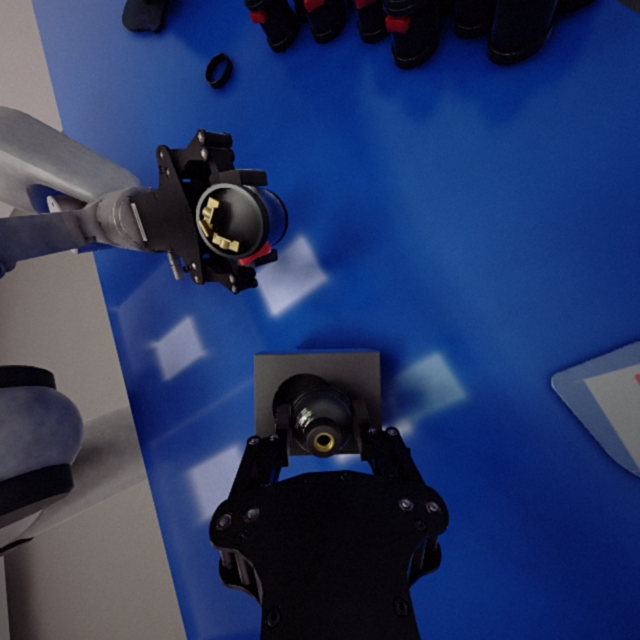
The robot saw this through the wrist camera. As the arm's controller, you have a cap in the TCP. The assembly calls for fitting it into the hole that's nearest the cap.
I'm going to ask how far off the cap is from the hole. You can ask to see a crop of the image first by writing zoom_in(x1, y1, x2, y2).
zoom_in(230, 350, 380, 500)
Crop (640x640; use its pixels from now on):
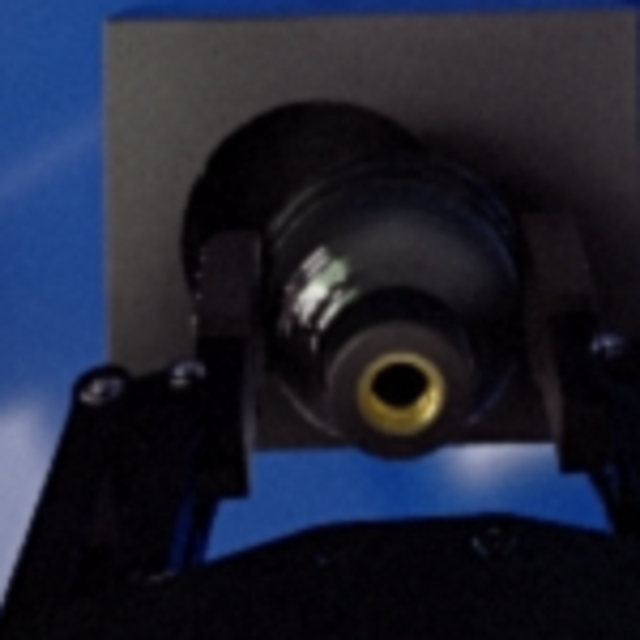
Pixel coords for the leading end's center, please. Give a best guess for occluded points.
x=390, y=275
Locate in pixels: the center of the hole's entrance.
x=320, y=240
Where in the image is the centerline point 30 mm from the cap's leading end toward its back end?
x=400, y=388
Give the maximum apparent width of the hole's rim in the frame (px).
282 px
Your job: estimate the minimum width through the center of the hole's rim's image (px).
276 px
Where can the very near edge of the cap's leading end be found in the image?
x=393, y=147
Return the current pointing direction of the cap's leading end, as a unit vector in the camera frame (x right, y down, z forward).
[-0.04, -0.12, 0.99]
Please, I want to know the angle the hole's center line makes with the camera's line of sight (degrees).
16 deg
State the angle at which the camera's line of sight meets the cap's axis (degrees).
27 deg
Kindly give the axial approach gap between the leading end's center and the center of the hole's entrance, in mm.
4.2 mm
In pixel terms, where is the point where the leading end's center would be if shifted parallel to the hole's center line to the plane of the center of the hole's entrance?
x=389, y=266
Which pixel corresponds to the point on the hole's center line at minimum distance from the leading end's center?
x=319, y=248
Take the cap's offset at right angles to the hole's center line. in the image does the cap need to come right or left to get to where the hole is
left
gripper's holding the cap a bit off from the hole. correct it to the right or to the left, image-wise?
to the left
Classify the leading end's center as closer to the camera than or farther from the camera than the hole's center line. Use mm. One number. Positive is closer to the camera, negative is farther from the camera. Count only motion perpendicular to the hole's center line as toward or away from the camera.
-4.1
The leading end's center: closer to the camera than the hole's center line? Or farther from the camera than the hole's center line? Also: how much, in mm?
farther, 4.1 mm
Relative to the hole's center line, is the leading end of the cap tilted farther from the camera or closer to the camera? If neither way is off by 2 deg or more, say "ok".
closer
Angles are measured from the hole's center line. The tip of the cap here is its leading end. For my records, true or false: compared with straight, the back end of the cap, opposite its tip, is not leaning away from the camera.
False
